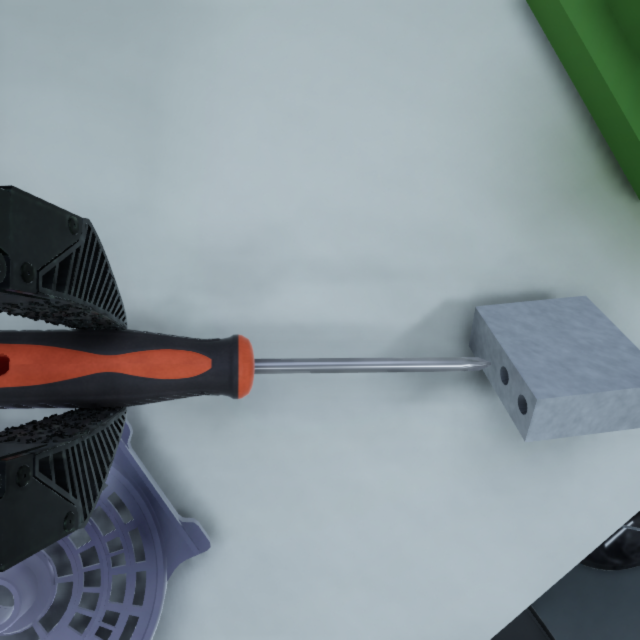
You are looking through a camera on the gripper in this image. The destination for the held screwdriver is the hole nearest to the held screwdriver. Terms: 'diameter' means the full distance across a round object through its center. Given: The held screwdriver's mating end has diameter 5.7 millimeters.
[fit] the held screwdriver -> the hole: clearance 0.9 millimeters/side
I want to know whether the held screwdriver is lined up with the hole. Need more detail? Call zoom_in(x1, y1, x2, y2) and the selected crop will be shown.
zoom_in(410, 290, 530, 410)
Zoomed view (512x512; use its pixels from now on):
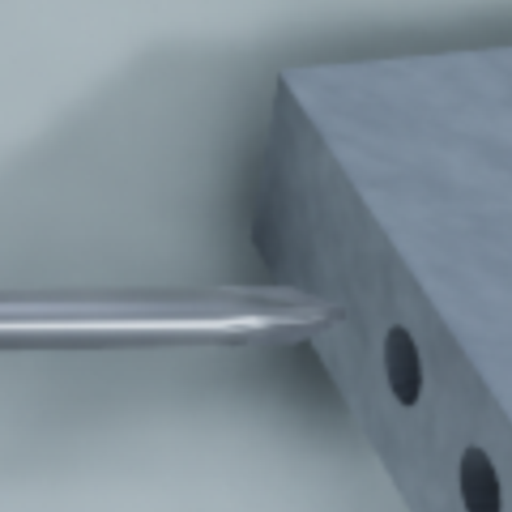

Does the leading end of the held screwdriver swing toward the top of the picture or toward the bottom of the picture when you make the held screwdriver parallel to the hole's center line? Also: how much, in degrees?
5.3° up

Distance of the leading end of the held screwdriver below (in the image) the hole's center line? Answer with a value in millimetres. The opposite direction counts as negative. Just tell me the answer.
-5.2

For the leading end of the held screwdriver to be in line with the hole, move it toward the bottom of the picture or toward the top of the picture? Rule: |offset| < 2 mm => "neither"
Down

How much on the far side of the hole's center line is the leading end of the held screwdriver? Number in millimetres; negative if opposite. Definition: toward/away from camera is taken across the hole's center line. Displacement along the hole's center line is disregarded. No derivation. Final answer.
-2.3

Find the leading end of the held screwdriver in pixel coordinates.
(342, 315)

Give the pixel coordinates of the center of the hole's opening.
(402, 365)

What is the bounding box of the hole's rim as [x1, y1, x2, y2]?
[385, 324, 420, 406]

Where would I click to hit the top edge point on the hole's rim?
(396, 324)

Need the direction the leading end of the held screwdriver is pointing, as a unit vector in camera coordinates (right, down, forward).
[0.99, 0.00, 0.16]

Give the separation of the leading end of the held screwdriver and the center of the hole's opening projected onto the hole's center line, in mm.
5.9

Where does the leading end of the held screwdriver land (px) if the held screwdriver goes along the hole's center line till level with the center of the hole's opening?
(404, 308)

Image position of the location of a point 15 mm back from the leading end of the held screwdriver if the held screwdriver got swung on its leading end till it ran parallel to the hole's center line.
(185, 332)
